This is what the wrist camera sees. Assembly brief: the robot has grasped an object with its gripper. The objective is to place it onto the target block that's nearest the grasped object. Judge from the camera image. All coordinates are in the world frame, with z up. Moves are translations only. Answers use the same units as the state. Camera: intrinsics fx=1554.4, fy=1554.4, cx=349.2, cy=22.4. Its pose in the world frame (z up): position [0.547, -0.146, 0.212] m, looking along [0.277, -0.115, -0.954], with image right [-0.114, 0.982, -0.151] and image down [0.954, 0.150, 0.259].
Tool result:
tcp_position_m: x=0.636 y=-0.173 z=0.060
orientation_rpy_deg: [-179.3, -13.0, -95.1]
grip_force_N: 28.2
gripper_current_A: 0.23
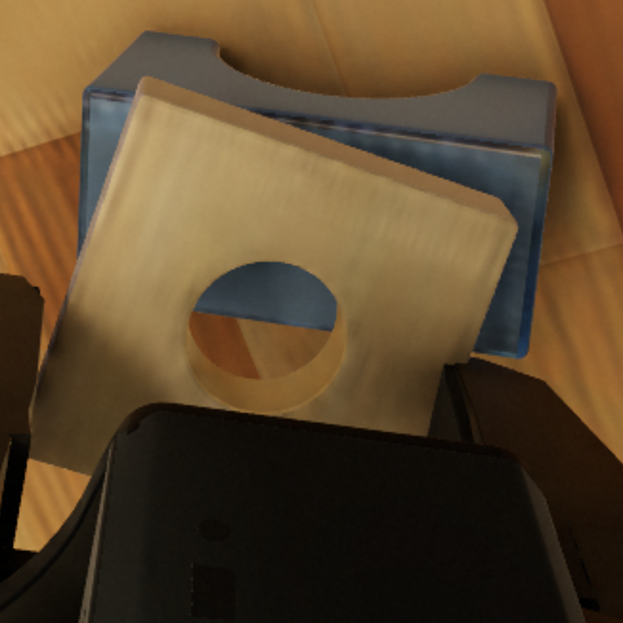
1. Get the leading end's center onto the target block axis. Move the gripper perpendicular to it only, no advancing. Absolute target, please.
x=0.636 y=-0.173 z=0.060

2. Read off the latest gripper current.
0.23 A

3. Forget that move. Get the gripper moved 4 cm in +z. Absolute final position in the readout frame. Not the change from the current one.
x=0.636 y=-0.173 z=0.100
